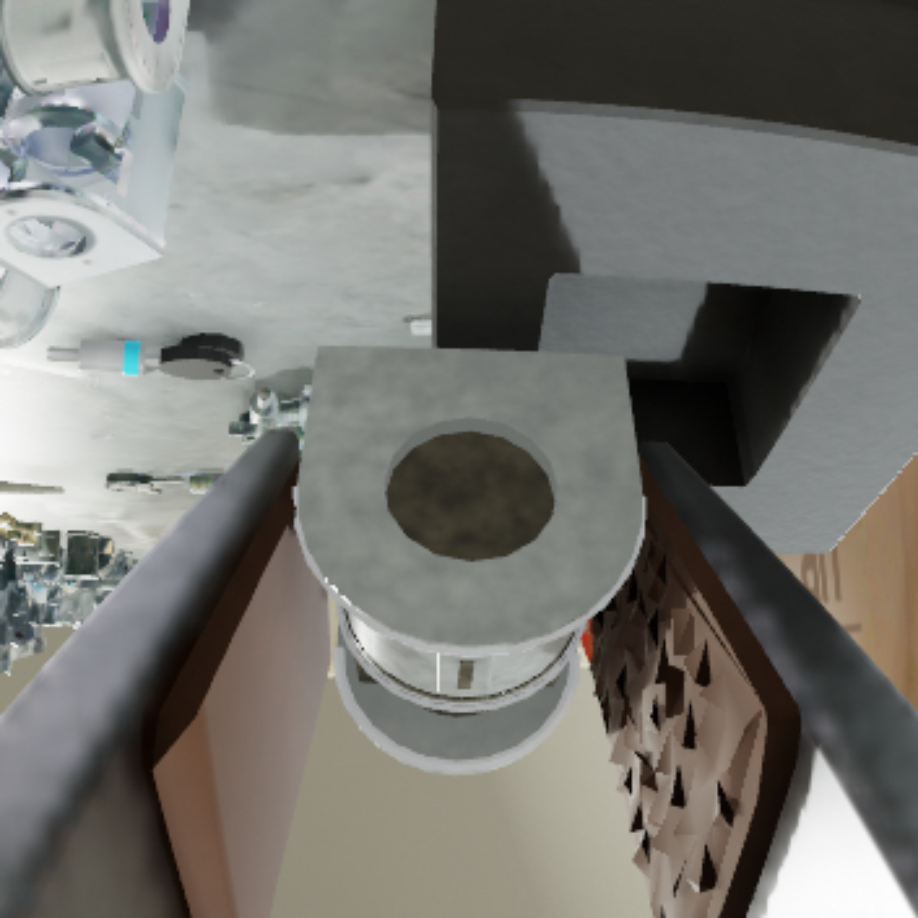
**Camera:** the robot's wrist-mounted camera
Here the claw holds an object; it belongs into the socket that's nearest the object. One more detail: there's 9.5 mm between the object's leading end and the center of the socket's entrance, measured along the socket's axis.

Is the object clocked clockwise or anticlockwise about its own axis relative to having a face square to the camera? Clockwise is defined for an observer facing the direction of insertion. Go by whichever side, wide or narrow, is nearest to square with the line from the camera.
clockwise
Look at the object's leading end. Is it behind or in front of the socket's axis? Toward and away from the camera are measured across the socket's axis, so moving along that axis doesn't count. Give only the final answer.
in front
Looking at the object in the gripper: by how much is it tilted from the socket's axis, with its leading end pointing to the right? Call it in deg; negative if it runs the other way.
0
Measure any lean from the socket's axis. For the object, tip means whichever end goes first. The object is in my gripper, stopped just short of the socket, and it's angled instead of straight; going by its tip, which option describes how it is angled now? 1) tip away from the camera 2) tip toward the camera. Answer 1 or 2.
1
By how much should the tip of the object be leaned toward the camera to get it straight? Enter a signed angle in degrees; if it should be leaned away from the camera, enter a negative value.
5°
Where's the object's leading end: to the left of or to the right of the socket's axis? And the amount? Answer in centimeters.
left, 2.4 cm
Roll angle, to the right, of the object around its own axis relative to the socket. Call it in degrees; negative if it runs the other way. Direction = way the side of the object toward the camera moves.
1
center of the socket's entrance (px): (670, 399)
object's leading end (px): (463, 465)
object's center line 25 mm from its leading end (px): (461, 684)
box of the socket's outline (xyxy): [516, 273, 864, 486]
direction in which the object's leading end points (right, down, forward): [0.01, -0.84, 0.54]
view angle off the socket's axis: 56 deg
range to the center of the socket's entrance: 10.2 cm
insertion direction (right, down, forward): [0.00, -0.89, 0.46]
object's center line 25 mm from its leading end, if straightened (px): (462, 691)
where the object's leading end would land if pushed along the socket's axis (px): (464, 394)
